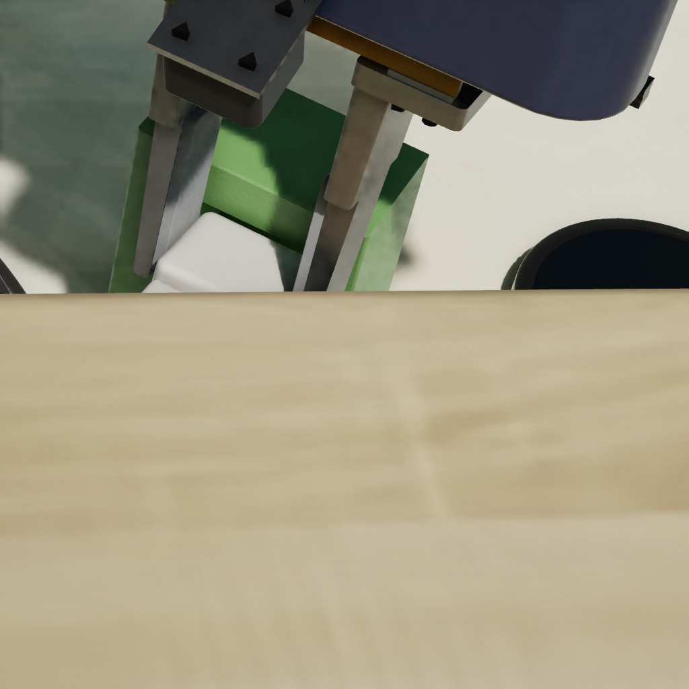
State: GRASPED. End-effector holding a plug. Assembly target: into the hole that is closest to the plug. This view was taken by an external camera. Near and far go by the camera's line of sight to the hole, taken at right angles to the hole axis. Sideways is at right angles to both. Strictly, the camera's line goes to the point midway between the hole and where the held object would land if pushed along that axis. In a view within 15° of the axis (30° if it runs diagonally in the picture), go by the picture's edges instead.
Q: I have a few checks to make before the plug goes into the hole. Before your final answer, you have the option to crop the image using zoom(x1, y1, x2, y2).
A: zoom(120, 130, 390, 400)
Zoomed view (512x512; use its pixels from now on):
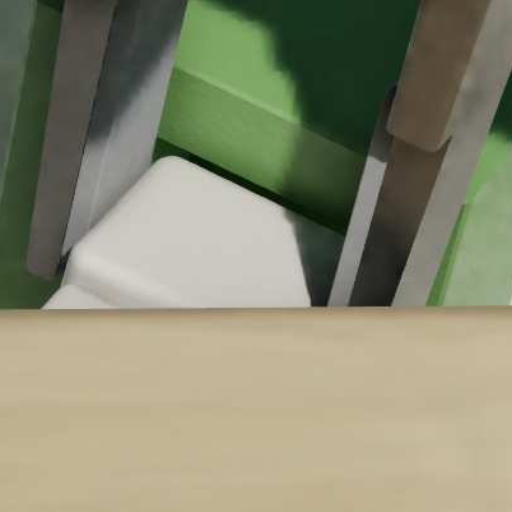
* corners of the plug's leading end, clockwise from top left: [168, 145], [382, 248], [340, 377], [131, 275]
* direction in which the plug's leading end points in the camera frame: [0.38, -0.51, 0.77]
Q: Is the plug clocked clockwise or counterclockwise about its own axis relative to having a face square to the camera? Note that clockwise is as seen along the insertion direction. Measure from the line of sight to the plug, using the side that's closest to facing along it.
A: counterclockwise
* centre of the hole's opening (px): [248, 256]
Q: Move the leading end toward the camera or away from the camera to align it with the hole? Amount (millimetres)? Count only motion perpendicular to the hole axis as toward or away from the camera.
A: away, 4 mm
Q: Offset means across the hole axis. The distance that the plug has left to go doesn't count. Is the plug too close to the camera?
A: Yes.
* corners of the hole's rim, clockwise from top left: [145, 130], [384, 245], [348, 379], [117, 267]
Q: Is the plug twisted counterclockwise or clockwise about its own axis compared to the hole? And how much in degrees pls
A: clockwise, 0.8°
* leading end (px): [255, 262]
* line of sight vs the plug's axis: 39.3°
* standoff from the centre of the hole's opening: 4 mm
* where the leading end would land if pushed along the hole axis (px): [266, 247]
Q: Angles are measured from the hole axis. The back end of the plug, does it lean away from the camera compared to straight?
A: No
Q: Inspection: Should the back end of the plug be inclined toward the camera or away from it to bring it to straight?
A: The back end should be inclined 6.4° away from the camera.
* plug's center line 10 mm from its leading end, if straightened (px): [221, 304]
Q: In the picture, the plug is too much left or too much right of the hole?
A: Too much right
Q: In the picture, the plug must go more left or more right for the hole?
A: More left
